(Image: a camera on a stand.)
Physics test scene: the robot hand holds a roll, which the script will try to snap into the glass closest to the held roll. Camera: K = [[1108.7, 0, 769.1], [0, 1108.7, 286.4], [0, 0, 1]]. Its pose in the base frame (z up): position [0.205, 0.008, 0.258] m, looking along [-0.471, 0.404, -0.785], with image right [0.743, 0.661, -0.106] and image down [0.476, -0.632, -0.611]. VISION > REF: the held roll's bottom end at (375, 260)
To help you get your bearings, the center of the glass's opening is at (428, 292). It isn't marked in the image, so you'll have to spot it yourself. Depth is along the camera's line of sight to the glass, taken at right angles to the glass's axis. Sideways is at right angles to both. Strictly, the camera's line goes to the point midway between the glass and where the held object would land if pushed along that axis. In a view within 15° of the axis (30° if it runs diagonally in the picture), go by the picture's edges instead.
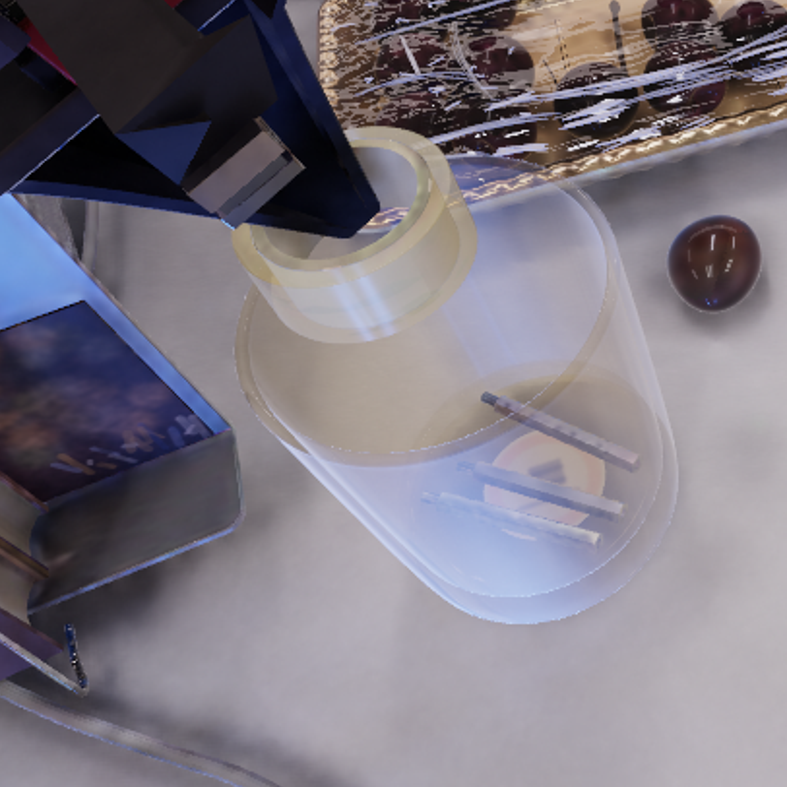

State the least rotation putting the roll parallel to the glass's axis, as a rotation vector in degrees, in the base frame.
[1, 0, 0]
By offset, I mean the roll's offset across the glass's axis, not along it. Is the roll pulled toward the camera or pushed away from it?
pushed
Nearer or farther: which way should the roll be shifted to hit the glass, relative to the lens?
Nearer
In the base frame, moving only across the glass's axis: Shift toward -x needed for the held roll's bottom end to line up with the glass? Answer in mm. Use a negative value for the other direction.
-7.5
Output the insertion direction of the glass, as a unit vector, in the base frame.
[0.00, 0.00, -1.00]
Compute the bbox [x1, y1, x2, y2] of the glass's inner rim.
[248, 160, 606, 450]
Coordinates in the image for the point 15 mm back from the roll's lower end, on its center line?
(345, 209)
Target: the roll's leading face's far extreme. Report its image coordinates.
(340, 201)
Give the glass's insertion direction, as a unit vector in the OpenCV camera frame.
[0.11, 0.61, 0.78]
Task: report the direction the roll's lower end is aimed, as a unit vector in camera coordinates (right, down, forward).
[0.09, 0.63, 0.77]
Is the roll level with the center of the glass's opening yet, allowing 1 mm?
no
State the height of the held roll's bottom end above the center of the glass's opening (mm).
8.6 mm
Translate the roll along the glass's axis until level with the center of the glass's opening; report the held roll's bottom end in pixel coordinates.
(391, 287)
